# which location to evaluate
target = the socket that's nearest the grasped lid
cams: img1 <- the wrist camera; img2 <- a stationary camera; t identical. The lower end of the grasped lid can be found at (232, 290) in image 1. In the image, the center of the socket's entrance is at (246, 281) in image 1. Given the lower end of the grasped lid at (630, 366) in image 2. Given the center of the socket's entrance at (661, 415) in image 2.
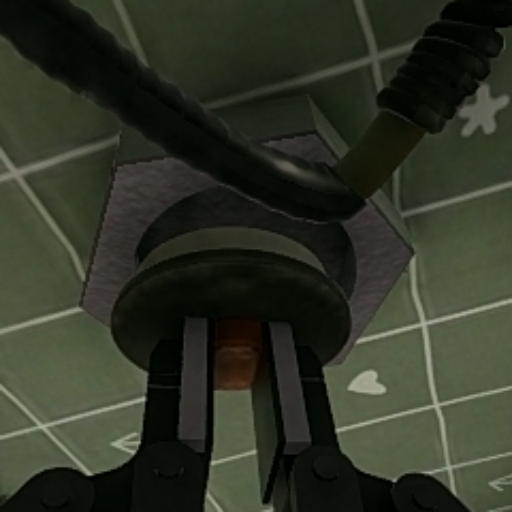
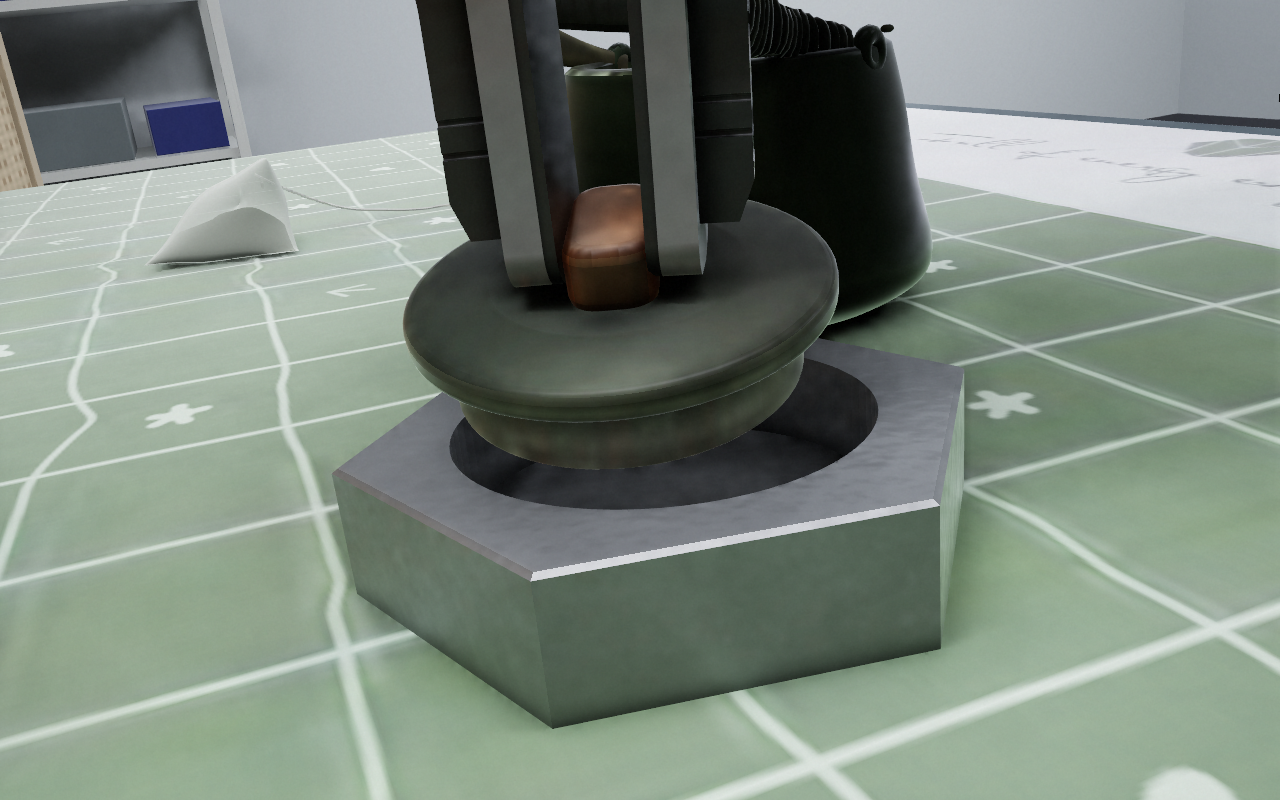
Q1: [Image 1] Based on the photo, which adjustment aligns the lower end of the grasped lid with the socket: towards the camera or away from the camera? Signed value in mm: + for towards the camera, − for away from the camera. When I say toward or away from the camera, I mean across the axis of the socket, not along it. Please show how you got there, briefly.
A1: Image 1: leading end at (232, 290), socket at (246, 281)
Image 2: leading end at (630, 366), socket at (661, 415)
Let g be the gap along the axis, d the offset away from image 1's camera, and s the offset to the right in image 1
s ≈ -3.7 mm
In image 1 it looks 2.0 mm out along the axis: 0.64 g + 0.77 d + 0.01 s = 2.0
In image 2 it looks 7.3 mm out along the axis: 0.93 g - 0.36 d + 0.02 s = 7.3
Solving: g = 6.8 mm, d = -3.0 mm
So: -3.0
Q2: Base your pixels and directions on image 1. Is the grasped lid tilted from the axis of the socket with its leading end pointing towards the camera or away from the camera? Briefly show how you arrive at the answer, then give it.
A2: Leading end at (232, 290)
20 mm back along its center line: (233, 356)
If it were straight, that would be at (235, 345)
The difference has a component of 13.1 px away from the camera
At about 2.92 px/mm, that's 13.1 / 2.92 = 4.5 mm
Its back end leans asin(4.5 / 20) = 13° that way, so its leading end points towards the camera
So: Towards
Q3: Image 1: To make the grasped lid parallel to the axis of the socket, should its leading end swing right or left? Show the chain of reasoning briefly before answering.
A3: Leading end at (232, 290)
20 mm back along its center line: (233, 356)
If it were straight, that would be at (235, 345)
The difference has a component of 2.9 px left
At about 4.22 px/mm, that's 2.9 / 4.22 = 0.7 mm
Its back end leans asin(0.7 / 20) = 2° that way, so its leading end points right
So: Left
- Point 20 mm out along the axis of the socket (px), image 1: (250, 333)
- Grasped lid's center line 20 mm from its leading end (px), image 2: (611, 238)
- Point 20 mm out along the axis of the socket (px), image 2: (648, 278)
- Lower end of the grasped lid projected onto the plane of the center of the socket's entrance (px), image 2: (634, 410)
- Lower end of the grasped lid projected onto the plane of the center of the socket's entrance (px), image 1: (232, 273)
